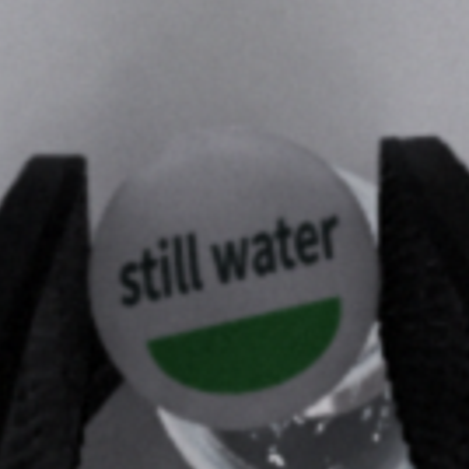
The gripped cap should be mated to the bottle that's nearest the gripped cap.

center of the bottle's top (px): (300, 263)
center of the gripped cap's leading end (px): (231, 264)
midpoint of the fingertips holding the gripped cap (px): (232, 227)
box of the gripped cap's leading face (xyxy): [94, 126, 367, 408]
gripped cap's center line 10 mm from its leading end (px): (234, 274)
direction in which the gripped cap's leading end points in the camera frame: [0.00, 0.16, 0.99]
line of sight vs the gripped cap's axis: 6°
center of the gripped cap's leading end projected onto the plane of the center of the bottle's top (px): (234, 273)
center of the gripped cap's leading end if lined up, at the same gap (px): (300, 254)

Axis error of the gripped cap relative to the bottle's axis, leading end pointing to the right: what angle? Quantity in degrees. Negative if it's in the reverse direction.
-5

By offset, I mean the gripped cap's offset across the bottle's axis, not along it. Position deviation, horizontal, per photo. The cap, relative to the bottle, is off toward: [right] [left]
Left

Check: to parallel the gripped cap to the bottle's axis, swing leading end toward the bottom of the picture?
yes

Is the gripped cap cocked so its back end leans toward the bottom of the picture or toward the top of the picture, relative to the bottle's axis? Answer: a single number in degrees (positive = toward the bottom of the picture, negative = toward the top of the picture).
16

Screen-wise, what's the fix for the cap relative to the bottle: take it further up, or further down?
Take it further up on the screen.

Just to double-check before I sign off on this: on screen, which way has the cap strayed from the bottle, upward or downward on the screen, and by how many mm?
Downward, 1.0 mm
